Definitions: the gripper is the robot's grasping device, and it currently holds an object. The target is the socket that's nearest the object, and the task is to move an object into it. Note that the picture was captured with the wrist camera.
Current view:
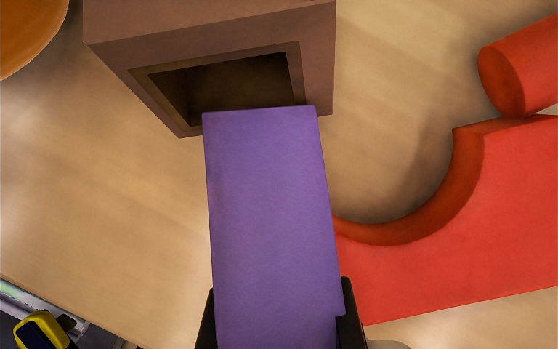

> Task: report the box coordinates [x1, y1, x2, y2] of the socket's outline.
[146, 50, 296, 126]

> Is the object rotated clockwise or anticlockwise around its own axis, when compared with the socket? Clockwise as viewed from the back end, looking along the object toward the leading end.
clockwise

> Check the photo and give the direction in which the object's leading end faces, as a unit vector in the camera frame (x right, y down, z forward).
[-0.12, -0.95, 0.28]

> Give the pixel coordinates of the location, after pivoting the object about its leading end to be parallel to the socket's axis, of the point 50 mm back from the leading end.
[273, 271]

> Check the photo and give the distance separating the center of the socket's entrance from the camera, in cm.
13.6 cm

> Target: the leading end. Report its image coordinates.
[257, 130]

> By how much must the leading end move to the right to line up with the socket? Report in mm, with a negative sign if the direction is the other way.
-7

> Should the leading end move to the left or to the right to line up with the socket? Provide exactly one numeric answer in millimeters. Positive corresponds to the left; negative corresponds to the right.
7

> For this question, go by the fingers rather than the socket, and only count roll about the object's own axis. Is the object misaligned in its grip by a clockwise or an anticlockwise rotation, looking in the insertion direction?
Clockwise

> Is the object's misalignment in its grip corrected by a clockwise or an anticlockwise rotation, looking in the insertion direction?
Anticlockwise

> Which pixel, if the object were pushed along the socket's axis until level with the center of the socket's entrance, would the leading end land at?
[256, 123]

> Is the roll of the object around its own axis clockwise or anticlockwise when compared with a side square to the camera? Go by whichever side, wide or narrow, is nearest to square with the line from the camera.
clockwise

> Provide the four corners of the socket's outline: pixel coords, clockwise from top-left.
[146, 74], [285, 50], [296, 110], [190, 126]

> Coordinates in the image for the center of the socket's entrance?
[231, 94]

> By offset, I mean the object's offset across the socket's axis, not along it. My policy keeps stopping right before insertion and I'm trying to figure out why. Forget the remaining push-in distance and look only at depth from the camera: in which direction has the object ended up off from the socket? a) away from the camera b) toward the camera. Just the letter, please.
a

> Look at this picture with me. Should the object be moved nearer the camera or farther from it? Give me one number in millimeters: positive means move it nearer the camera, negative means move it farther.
+25 mm

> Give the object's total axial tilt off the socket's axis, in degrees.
1°
